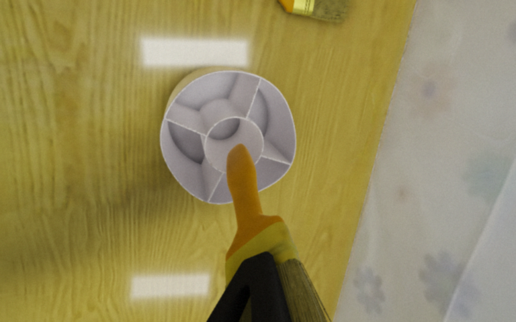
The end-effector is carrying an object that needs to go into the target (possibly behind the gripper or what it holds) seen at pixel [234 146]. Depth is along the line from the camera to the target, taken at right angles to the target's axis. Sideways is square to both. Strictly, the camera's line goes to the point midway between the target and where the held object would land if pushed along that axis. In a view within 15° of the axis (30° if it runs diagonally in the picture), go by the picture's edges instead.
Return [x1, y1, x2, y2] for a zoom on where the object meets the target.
[190, 70, 300, 180]
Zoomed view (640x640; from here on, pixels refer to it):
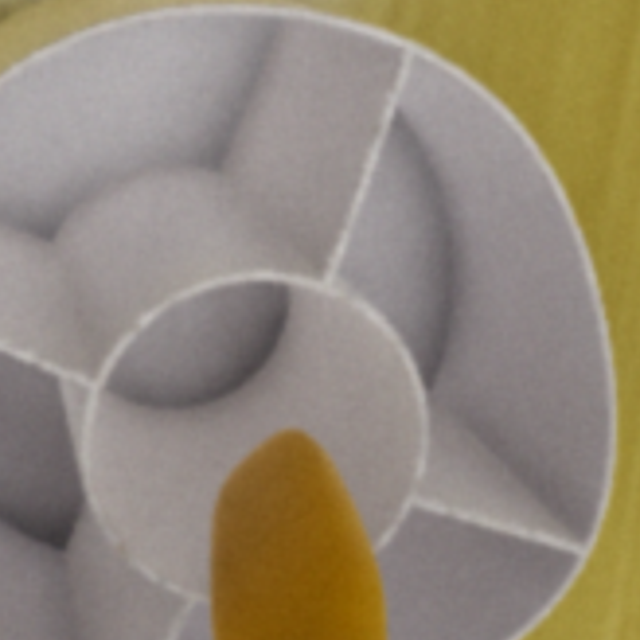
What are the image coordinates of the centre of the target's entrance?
(258, 445)
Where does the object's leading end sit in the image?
(265, 459)
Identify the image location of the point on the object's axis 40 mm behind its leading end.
(292, 592)
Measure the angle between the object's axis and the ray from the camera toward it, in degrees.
24°
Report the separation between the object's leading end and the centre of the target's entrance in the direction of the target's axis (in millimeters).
8 mm
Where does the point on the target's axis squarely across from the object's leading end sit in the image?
(267, 461)
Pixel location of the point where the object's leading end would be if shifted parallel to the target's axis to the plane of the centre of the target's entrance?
(257, 444)
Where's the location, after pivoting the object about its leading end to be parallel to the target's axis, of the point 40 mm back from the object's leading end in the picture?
(321, 558)
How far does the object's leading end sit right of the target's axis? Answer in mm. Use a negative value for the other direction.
0
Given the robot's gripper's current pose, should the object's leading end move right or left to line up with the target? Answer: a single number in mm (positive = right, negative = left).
0
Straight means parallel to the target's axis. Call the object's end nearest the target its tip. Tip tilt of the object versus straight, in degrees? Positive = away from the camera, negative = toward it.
-3°
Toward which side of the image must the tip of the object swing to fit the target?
Left
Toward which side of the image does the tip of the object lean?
Right
